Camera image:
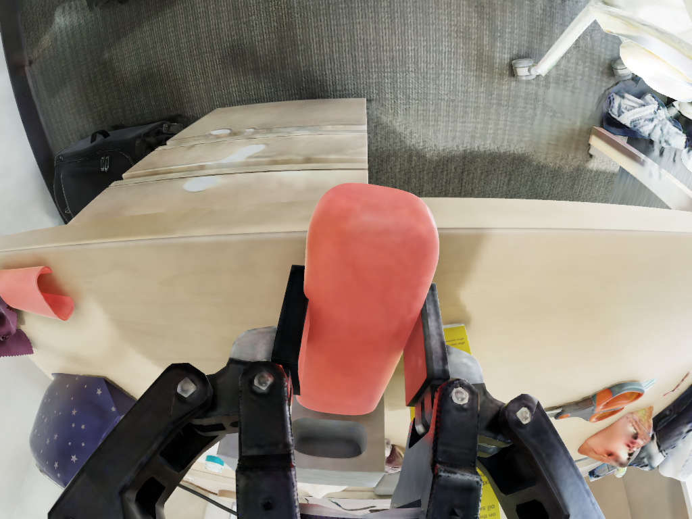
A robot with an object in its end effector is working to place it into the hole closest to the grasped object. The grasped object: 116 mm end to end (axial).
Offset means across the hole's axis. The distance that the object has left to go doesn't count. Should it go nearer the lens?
Yes
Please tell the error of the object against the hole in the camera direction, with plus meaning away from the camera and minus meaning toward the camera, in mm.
+17.9 mm
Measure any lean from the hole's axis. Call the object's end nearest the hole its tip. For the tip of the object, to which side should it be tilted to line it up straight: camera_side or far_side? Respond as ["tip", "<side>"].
["tip", "camera_side"]
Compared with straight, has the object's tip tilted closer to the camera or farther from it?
Farther from the camera.
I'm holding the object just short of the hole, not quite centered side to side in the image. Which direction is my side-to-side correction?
Leftward.
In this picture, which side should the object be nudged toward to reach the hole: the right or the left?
It should be nudged toward the left.
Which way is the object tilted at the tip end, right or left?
Left
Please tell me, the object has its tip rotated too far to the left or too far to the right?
Too far to the left.
